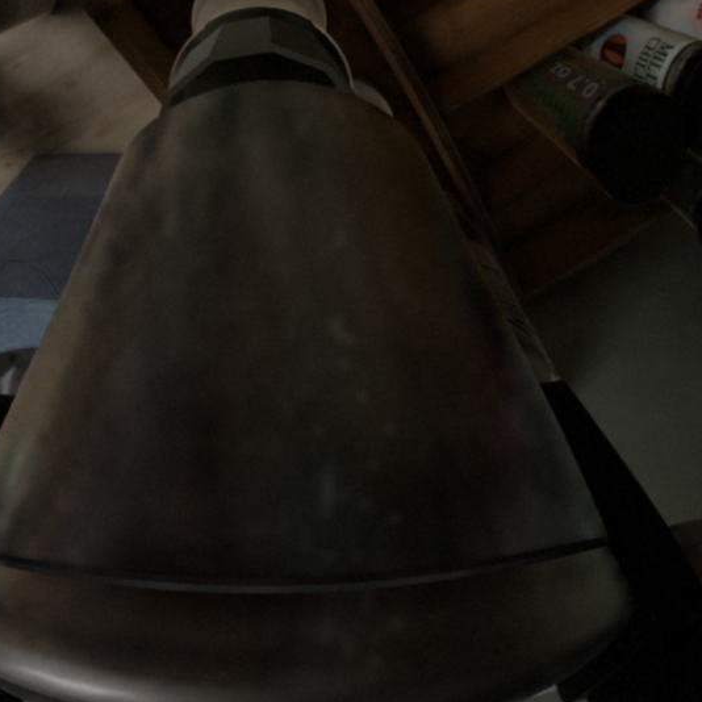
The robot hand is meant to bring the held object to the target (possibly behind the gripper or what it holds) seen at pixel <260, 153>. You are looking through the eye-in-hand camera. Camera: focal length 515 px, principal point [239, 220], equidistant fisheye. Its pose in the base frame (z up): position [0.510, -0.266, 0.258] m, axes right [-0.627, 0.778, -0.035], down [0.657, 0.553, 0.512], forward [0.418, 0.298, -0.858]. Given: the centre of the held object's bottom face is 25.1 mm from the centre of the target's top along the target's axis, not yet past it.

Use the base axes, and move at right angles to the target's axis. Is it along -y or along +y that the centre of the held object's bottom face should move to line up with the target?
-y
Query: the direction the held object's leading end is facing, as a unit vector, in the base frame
[-0.21, -0.18, -0.96]
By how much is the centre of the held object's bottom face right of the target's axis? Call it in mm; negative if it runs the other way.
1.8
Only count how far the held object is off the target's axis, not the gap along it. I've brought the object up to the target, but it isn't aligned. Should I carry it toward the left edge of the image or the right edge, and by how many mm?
The left edge, 1.8 mm
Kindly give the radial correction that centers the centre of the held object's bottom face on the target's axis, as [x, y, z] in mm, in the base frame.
[1.5, -1.0, 0.0]
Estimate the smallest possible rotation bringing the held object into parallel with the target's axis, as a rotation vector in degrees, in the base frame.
[10, -12, 0]
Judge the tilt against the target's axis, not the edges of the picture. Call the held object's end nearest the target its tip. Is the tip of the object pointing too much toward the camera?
Yes
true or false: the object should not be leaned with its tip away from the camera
false
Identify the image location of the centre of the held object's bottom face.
[273, 217]
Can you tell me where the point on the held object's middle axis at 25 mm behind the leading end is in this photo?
[276, 368]
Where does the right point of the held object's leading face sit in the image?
[430, 214]
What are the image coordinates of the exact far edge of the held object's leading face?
[273, 307]
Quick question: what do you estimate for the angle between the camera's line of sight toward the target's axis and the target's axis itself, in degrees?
23
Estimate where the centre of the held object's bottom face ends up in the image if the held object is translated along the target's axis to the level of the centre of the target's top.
[270, 151]
